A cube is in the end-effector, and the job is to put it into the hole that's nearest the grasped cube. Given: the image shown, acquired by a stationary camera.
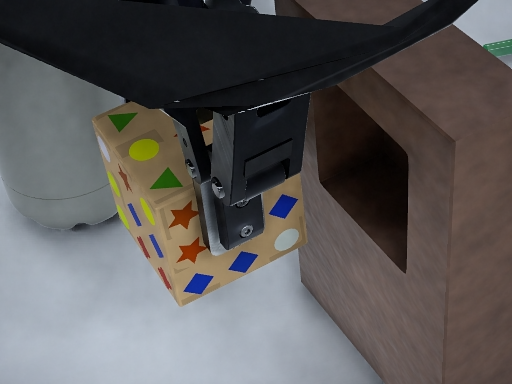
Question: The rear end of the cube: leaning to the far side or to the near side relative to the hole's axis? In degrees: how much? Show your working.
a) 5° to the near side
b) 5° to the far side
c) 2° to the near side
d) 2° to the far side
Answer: If it were straight, the cube would be seen about 71° from end-on
It's seen about 73° from end-on
Its rear end leans 73 - 71 = 2° to the far side, so its leading end points to the near side
Answer: d

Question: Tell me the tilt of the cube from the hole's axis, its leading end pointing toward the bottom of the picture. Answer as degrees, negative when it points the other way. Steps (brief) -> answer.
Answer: Leading end at (267, 151)
50 mm back along its center line: (145, 208)
If it were straight, that would be at (145, 205)
The difference has a component of 3.4 px toward the bottom of the picture
At about 2.82 px/mm, that's 3.4 / 2.82 = 1.2 mm
Its rear end leans asin(1.2 / 50) = 1° that way, so its leading end points toward the top of the picture
Answer: -1

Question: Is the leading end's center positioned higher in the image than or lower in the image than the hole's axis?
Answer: Higher

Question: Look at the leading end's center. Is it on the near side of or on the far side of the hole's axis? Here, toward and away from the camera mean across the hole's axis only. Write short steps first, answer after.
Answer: Leading end at (267, 151), hole at (358, 168)
Gap along the axis ≈ 19.9 mm
Pushed straight in, it lands at (313, 131)
Its miss has a component of 26.0 px to the far side
Scale that way ≈ 1.05 px/mm
Offset = 26.0 / 1.05 = 24.8 mm
Answer: Far side

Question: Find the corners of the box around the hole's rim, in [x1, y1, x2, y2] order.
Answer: [310, 59, 408, 277]

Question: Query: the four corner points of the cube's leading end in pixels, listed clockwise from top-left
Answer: (224, 59), (298, 139), (310, 243), (241, 161)

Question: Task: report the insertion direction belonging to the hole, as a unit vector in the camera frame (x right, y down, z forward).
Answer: [0.87, -0.39, 0.30]

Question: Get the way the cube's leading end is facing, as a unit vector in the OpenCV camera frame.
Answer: [0.87, -0.42, 0.27]

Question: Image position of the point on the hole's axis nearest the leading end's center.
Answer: (310, 191)

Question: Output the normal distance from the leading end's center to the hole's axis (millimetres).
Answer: 31.4
